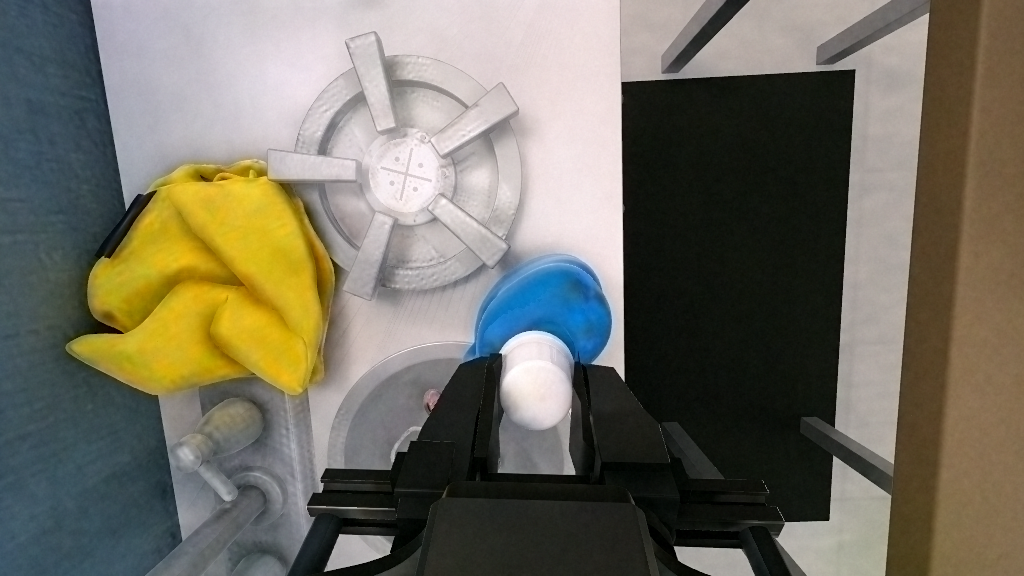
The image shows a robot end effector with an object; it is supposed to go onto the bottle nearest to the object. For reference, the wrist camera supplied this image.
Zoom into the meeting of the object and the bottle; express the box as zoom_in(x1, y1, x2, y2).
zoom_in(460, 310, 600, 450)
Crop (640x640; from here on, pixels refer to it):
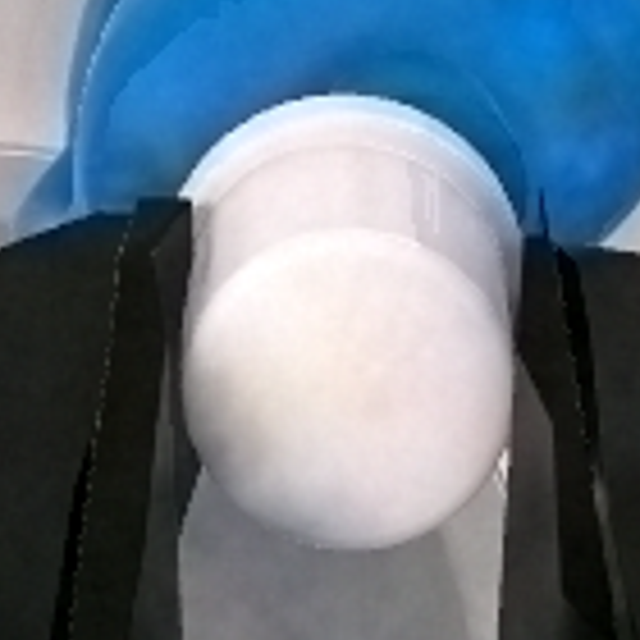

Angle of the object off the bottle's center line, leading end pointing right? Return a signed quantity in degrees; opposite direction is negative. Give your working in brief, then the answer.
Leading end at (342, 267)
20 mm back along its center line: (348, 374)
If it were straight, that would be at (355, 373)
The difference has a component of 7.5 px left
At about 16.46 px/mm, that's 7.5 / 16.46 = 0.5 mm
Its rear end leans asin(0.5 / 20) = 1° that way, so its leading end points right
=> 1

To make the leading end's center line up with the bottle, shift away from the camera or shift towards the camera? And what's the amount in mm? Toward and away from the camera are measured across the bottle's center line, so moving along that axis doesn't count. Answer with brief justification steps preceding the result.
Leading end at (342, 267), bottle at (420, 193)
Gap along the axis ≈ 0.9 mm
Pushed straight on, it lands at (342, 262)
Its miss has a component of 53.2 px away from the camera
Scale that way ≈ 13.54 px/mm
Offset = 53.2 / 13.54 = 3.9 mm
=> 3.9 mm towards
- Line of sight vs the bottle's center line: 17 degrees
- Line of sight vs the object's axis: 19 degrees
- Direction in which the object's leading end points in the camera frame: [0.04, -0.13, 0.99]
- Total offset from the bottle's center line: 7.6 mm
